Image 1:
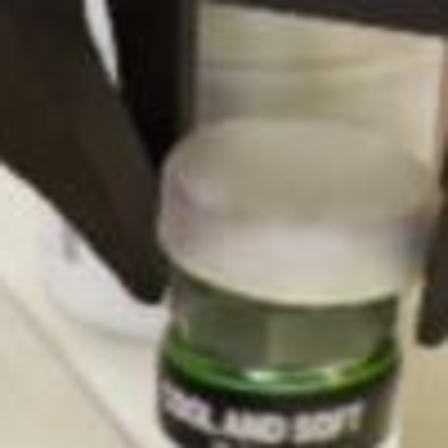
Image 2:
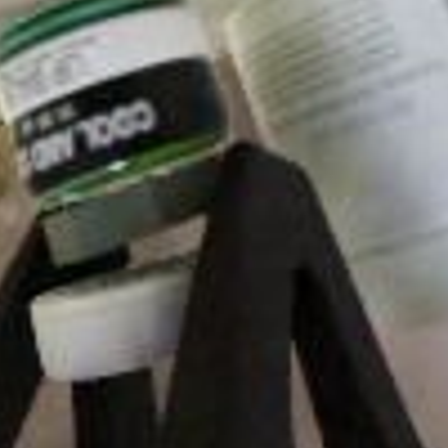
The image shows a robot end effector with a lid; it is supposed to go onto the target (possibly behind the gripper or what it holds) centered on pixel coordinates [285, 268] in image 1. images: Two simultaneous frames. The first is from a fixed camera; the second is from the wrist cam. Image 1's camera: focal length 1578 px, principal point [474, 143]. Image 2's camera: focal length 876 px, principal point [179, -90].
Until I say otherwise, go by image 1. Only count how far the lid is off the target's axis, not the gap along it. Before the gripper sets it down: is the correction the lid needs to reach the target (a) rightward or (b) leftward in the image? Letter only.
b
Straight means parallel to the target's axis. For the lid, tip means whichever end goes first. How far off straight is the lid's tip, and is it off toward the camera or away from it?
4.6°, away from the camera
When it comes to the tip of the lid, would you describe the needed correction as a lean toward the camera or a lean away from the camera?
Toward
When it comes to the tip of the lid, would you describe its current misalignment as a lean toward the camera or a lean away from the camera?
Away
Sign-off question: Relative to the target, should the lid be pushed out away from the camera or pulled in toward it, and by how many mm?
Out away from the camera, 1.3 mm
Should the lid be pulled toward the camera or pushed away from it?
pushed
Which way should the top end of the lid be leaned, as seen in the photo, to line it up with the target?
Left
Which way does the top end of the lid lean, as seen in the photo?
Right
